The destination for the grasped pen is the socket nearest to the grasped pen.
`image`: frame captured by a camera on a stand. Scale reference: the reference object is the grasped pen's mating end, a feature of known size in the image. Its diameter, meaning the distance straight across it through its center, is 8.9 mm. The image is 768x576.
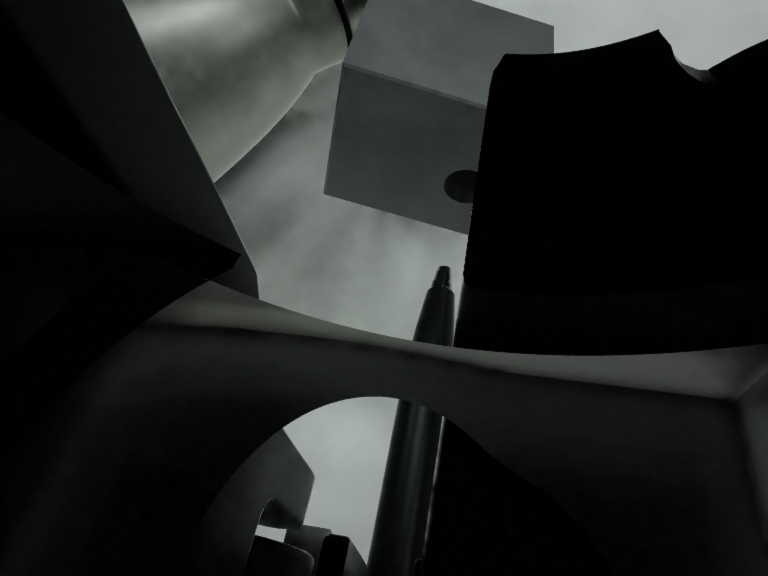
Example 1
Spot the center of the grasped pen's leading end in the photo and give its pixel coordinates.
[444, 269]

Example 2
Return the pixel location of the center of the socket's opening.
[466, 187]

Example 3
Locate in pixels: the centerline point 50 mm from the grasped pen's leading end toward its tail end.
[404, 513]

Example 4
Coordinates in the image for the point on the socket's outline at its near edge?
[468, 170]

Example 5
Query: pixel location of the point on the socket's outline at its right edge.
[489, 189]

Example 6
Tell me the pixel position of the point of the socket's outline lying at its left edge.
[443, 184]

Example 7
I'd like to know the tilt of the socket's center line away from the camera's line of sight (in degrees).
44°

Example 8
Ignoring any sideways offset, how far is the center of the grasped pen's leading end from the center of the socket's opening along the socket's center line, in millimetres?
21.0 mm

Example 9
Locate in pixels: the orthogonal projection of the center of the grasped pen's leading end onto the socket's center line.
[456, 258]

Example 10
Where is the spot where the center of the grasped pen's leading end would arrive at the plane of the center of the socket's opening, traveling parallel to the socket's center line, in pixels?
[455, 199]

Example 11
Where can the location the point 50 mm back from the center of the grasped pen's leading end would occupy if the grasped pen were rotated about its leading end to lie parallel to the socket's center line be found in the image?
[407, 515]

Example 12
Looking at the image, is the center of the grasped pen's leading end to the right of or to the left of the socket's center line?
Left

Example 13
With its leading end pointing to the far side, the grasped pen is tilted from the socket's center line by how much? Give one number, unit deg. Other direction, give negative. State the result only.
1

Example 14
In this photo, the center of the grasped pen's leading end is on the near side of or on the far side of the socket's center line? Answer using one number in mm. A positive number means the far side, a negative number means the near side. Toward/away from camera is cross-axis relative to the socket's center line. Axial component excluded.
4.3
